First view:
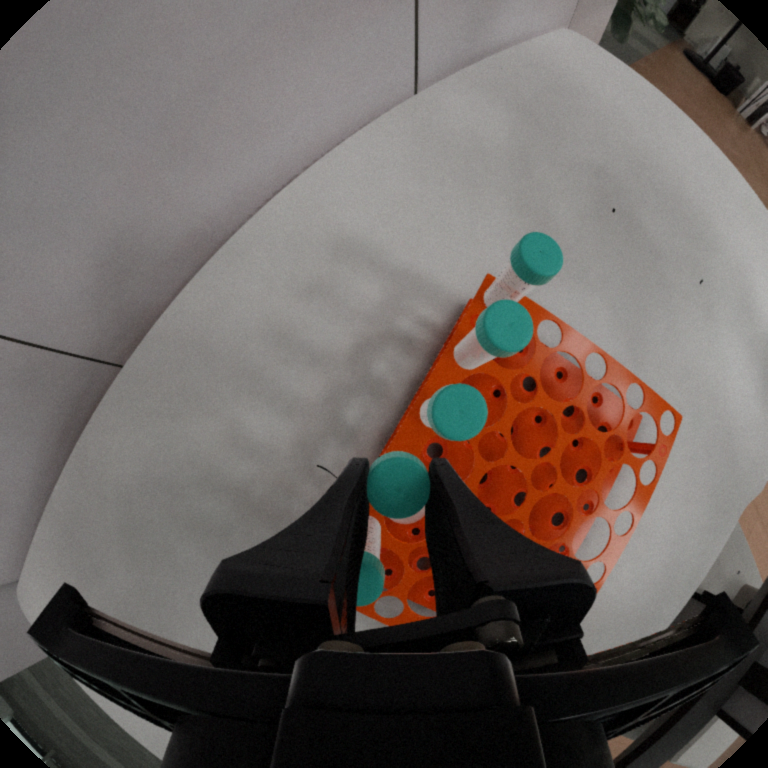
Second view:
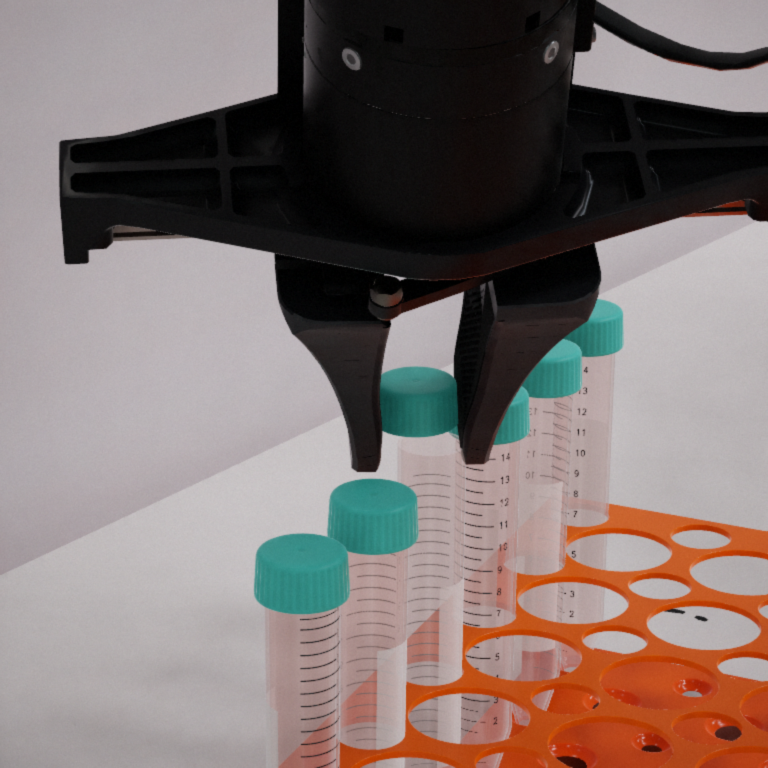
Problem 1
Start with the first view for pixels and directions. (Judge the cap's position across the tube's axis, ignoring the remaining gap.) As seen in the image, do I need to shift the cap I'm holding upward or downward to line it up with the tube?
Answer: downward
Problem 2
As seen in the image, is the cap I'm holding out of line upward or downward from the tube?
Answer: upward
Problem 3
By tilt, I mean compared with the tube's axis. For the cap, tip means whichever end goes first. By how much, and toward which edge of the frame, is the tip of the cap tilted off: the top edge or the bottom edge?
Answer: 2° toward the top edge
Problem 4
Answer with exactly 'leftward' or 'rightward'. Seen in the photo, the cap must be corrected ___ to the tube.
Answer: rightward
